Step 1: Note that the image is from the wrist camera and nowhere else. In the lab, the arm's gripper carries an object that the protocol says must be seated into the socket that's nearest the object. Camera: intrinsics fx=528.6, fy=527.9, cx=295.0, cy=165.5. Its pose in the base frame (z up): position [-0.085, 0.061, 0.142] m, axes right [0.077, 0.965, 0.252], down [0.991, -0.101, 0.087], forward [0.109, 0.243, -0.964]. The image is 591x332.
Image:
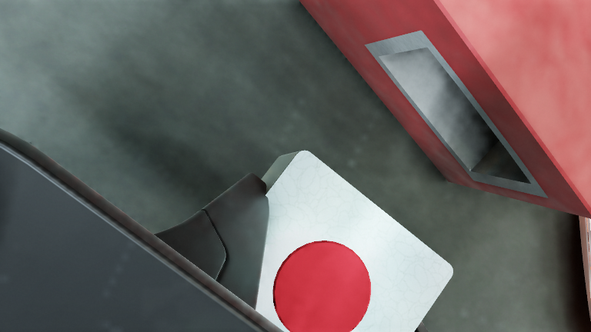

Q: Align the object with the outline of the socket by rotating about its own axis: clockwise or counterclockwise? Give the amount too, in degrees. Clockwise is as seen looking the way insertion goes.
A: 9 degrees clockwise
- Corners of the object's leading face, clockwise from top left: (282, 151), (303, 146), (456, 269), (410, 253)

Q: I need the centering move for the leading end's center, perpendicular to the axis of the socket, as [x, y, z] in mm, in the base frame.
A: [3.5, 2.8, -10.2]

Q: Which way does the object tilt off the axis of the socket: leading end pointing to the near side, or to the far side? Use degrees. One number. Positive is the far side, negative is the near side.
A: 0
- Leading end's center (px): (363, 206)
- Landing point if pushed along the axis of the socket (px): (464, 102)
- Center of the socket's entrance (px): (451, 117)
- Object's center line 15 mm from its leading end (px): (320, 265)

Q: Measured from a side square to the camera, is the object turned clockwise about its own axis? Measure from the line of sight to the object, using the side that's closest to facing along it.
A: Yes

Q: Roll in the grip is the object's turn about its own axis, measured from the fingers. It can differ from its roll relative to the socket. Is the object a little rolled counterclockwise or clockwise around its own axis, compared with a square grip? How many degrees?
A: 9 degrees counterclockwise

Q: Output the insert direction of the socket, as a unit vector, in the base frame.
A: [-0.63, 0.78, 0.00]
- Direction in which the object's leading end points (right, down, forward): [0.60, -0.79, 0.14]

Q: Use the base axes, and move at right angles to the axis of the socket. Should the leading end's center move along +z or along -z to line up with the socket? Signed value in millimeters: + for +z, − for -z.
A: -10.2
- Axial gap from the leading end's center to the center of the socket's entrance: 31.3 mm

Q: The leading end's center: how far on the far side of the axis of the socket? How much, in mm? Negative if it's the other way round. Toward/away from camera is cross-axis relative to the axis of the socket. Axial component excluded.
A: -11.1

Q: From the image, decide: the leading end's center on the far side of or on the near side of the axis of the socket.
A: Near side
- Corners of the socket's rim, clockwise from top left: (377, 56), (428, 46), (532, 184), (469, 171)
